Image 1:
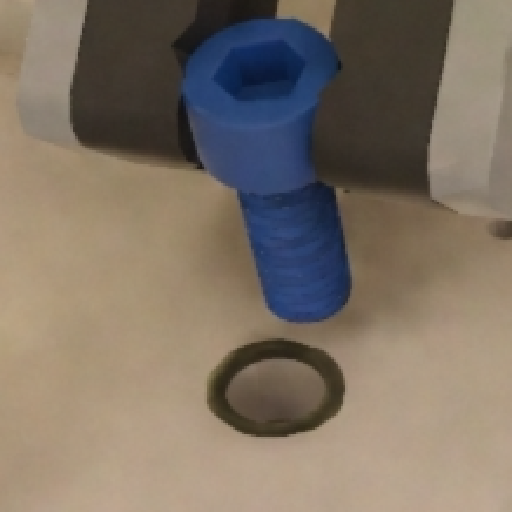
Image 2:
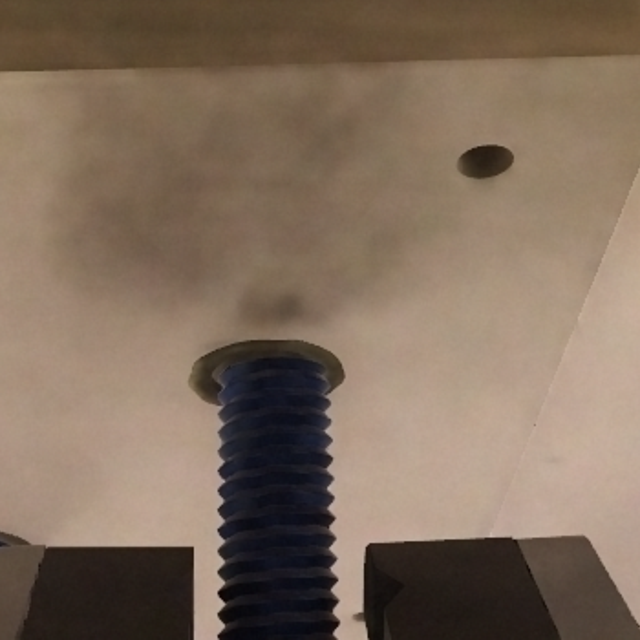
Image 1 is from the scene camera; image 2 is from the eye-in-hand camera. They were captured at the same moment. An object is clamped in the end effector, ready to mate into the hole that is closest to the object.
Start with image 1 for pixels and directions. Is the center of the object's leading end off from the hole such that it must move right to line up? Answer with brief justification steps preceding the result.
Leading end at [309, 292], hole at [275, 387]
Gap along the axis ≈ 4.0 mm
Pushed straight in, it lands at [310, 324]
Its miss has a component of 39.3 px right
Scale that way ≈ 10.97 px/mm
Offset = 39.3 / 10.97 = 3.6 mm
Answer: no
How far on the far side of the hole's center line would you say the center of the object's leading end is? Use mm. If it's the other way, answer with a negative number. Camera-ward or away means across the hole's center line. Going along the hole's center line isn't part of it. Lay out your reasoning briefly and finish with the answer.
Image 1: leading end at [309, 292], hole at [275, 387]
Image 2: leading end at [274, 373], hole at [266, 376]
Let g be the gap along the axis, d the offset away from image 1's camera, and s the offset to the right in image 1
s ≈ 3.6 mm
In image 1 it looks 8.4 mm out along the axis: 0.72 g + 0.69 d - 0.01 s = 8.4
In image 2 it looks -0.2 mm out along the axis: 0.9 g - 0.41 d - 0.15 s = -0.2
Solving: g = 4.0 mm, d = 8.0 mm
Answer: 8.0
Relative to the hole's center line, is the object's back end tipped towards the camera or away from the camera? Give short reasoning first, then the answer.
Leading end at [309, 292]
20 mm back along its center line: [276, 141]
If it were straight, that would be at [298, 113]
The difference has a component of 22.9 px towards the camera
At about 6.81 px/mm, that's 22.9 / 6.81 = 3.4 mm
Its back end leans asin(3.4 / 20) = 10° that way, so its leading end points away from the camera
Answer: towards
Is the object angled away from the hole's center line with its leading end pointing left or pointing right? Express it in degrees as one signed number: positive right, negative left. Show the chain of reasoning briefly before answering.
Leading end at [309, 292]
20 mm back along its center line: [276, 141]
If it were straight, that would be at [298, 113]
The difference has a component of 24.7 px left
At about 11.96 px/mm, that's 24.7 / 11.96 = 2.1 mm
Its back end leans asin(2.1 / 20) = 6° that way, so its leading end points right
Answer: 6
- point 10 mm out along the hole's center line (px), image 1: [269, 302]
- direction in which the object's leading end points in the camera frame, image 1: [0.09, 0.68, 0.72]
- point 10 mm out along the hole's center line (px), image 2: [273, 503]
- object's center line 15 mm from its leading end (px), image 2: [279, 601]
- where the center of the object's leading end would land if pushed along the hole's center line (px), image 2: [270, 323]
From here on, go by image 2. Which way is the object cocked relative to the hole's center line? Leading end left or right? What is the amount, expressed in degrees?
right, 2°
